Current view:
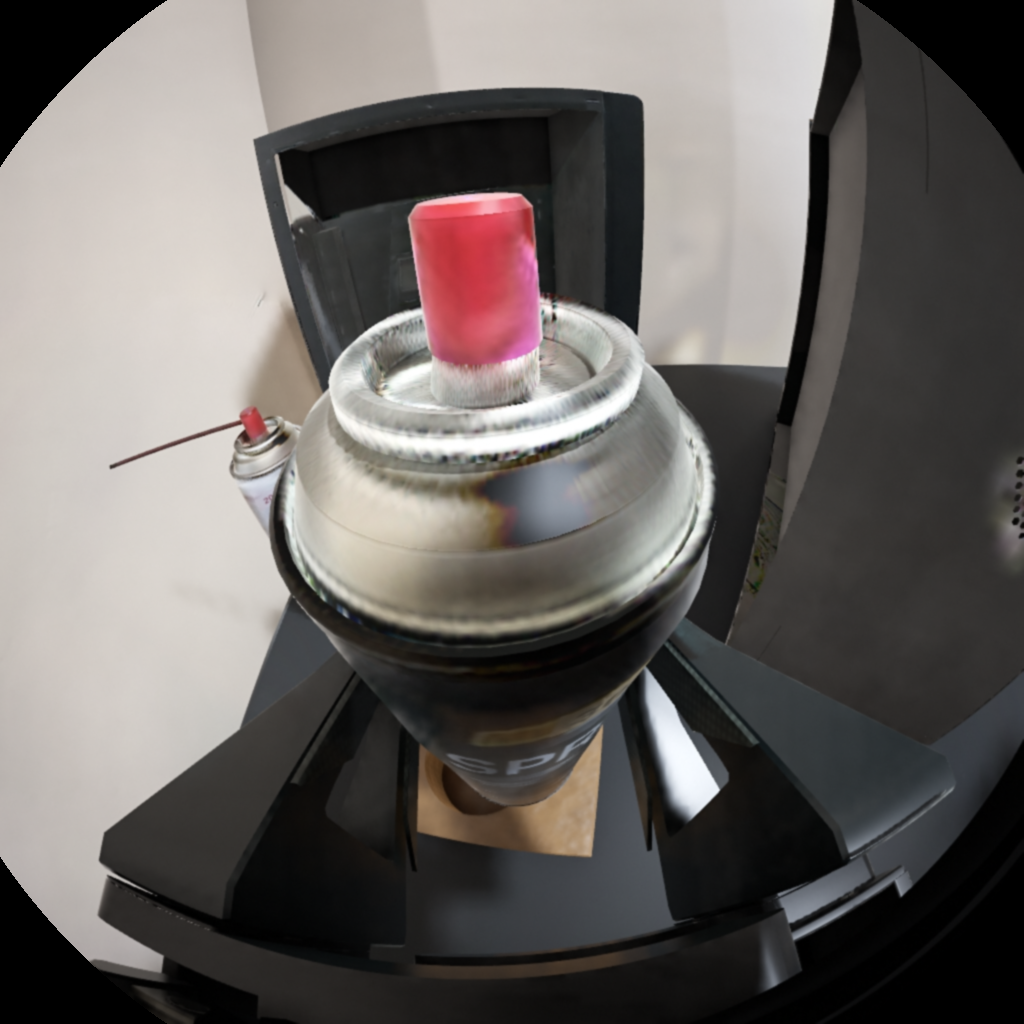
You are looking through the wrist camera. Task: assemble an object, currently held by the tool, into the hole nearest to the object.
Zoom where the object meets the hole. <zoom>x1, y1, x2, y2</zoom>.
<zoom>70, 260, 680, 870</zoom>
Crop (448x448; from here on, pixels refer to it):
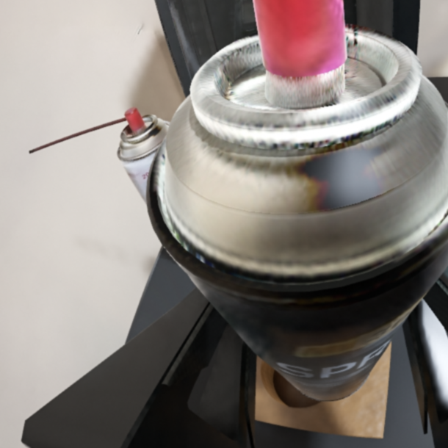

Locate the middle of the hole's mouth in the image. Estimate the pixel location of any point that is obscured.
x=299, y=369

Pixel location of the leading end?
x=328, y=358

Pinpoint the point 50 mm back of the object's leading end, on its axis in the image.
x=326, y=338

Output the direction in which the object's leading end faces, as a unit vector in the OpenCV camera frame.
[0.02, 0.68, 0.73]

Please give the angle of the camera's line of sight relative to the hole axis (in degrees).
16 deg

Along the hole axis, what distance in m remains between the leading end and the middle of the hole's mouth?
0.0267 m

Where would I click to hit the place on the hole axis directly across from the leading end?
x=290, y=360

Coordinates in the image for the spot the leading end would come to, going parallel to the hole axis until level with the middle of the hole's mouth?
x=332, y=367

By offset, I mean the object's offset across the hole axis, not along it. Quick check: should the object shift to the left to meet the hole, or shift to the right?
It should shift to the left.

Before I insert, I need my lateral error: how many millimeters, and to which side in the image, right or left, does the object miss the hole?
22.5 mm, right

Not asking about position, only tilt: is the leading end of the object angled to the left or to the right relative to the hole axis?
Left

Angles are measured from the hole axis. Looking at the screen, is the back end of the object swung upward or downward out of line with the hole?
downward

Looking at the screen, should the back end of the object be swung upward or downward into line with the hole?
upward
